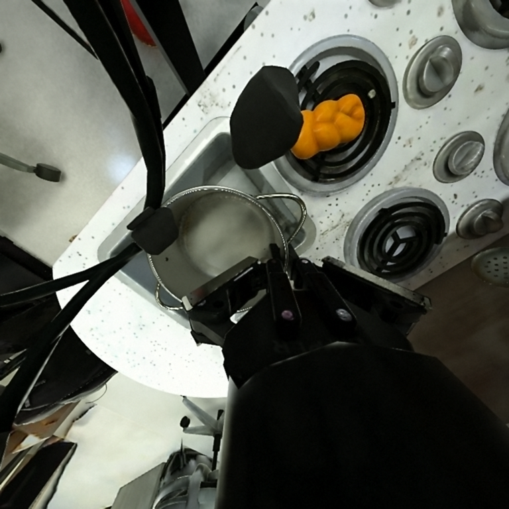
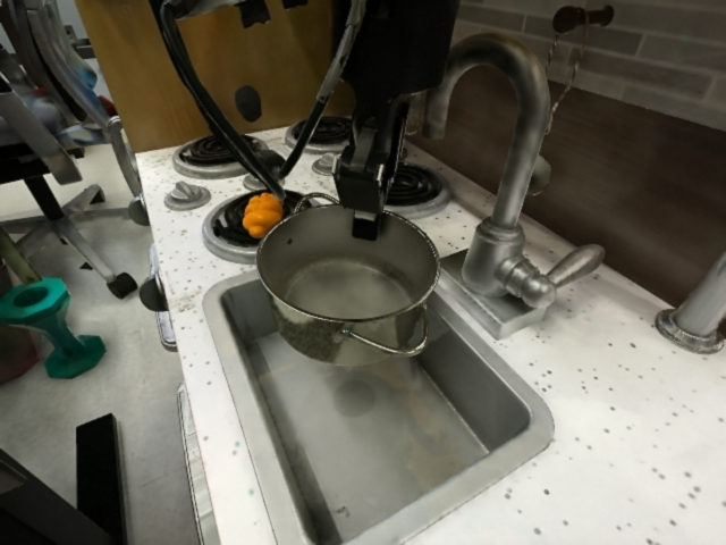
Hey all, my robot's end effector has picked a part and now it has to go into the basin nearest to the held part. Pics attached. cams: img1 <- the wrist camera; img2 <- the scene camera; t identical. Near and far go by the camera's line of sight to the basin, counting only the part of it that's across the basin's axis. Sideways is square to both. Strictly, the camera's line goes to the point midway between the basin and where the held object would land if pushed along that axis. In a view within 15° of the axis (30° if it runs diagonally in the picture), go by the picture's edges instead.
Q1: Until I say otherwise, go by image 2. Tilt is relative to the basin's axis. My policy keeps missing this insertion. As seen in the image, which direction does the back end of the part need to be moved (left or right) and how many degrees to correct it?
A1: Left, 4 degrees
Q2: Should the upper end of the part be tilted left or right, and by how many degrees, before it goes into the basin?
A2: Left, 4 degrees
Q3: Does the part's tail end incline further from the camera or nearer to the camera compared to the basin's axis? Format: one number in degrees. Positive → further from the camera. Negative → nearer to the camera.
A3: -3
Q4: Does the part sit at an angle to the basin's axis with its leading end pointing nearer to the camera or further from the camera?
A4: Further
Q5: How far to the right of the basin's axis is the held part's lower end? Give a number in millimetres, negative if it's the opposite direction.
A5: -5
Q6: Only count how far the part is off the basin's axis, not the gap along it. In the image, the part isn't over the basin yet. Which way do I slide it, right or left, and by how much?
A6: Right, 5 mm
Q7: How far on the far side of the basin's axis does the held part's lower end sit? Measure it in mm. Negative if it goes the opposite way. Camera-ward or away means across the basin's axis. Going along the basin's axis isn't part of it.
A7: +31
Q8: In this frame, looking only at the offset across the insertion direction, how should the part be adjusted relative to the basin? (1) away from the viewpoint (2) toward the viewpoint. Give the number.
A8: 2
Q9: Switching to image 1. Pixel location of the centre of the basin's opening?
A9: [207, 248]
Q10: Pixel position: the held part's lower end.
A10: [227, 239]
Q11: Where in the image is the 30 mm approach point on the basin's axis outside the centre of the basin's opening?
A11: [201, 256]
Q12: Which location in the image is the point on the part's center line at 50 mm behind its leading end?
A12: [221, 256]
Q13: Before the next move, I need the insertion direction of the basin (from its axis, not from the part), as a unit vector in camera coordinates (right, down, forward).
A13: [-0.04, -0.35, 0.94]
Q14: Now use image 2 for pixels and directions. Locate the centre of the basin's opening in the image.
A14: [353, 346]
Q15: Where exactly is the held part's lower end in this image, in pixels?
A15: [346, 310]
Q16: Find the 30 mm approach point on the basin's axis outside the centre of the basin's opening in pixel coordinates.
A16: [352, 319]
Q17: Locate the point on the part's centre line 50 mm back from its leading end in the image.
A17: [348, 264]
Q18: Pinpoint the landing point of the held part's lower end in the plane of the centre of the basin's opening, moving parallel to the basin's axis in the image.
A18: [346, 316]
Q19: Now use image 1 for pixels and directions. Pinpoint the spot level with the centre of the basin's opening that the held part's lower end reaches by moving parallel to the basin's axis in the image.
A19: [228, 238]
